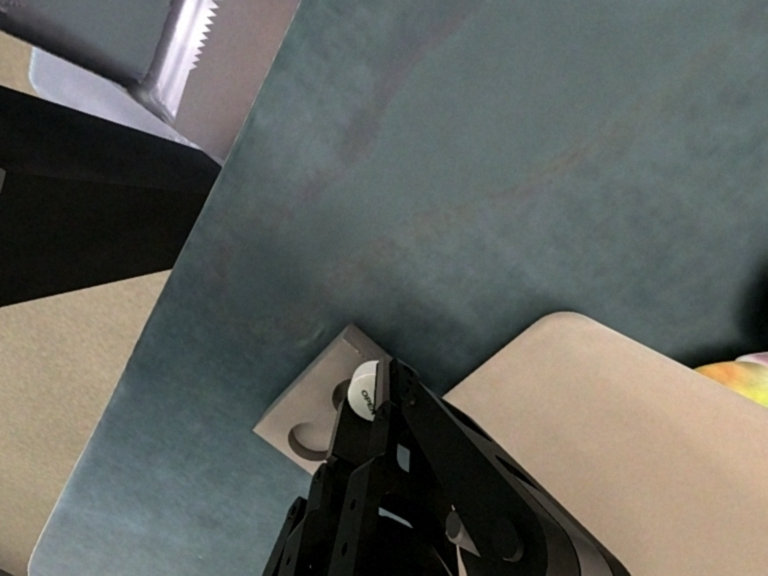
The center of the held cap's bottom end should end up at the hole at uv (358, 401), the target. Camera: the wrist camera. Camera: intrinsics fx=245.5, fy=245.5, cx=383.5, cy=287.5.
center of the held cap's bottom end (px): [378, 383]
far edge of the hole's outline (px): [353, 422]
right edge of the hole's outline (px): [384, 407]
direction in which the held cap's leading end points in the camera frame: [0.11, -0.27, 0.96]
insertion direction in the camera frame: [0.09, -0.28, 0.96]
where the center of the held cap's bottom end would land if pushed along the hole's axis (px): [379, 378]

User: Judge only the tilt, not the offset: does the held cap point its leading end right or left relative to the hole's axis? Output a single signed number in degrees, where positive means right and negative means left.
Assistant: 1.3

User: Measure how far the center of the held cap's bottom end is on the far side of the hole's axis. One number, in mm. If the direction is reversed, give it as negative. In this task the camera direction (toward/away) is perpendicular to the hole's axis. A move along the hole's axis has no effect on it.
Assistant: -20.7
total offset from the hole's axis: 22.9 mm
